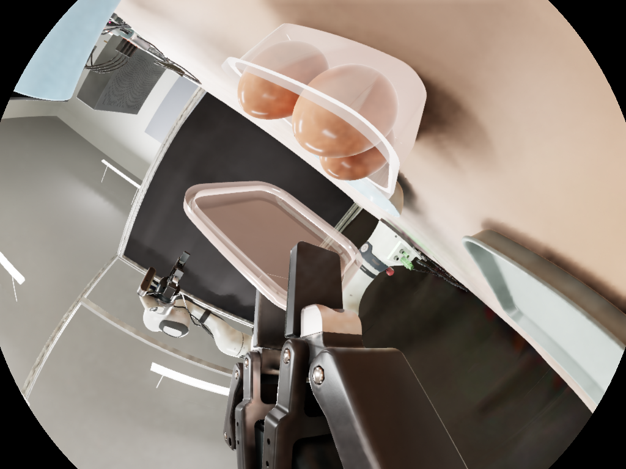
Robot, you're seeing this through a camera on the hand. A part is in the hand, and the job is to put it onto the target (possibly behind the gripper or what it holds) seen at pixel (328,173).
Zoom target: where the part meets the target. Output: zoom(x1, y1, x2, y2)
zoom(170, 90, 470, 390)
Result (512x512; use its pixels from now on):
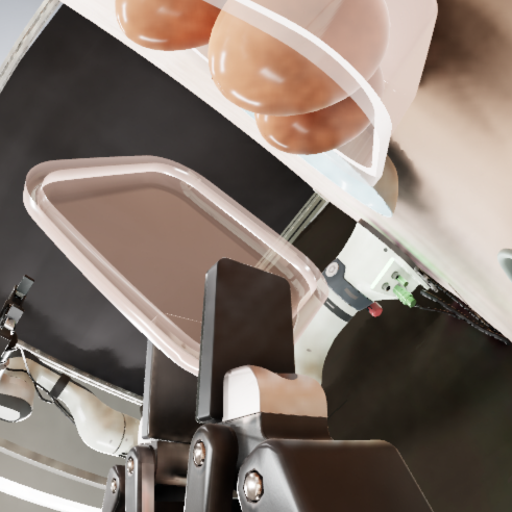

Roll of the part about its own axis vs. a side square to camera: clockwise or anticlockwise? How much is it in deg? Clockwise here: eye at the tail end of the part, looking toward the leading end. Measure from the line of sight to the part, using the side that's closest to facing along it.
anticlockwise, 21°

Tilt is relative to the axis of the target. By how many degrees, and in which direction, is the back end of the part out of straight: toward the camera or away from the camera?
13°, away from the camera

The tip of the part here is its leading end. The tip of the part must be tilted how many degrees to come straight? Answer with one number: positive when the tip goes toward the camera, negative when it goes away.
-13°

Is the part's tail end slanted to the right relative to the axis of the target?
yes

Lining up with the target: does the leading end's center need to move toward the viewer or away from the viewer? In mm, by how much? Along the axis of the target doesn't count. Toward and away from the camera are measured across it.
Unclear from this view: probably between 16.0 mm toward and 7.0 mm away. A closer look or another angle would help.

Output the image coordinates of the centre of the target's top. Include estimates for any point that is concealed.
(271, 143)

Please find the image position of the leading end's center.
(195, 232)

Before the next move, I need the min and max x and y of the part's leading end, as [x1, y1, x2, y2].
[1, 154, 338, 406]

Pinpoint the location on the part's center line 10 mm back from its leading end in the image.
(184, 252)

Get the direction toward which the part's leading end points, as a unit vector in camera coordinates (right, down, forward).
[0.50, -0.76, -0.41]

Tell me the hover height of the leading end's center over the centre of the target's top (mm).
41.5 mm

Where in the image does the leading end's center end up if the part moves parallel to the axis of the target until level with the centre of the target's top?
(266, 140)
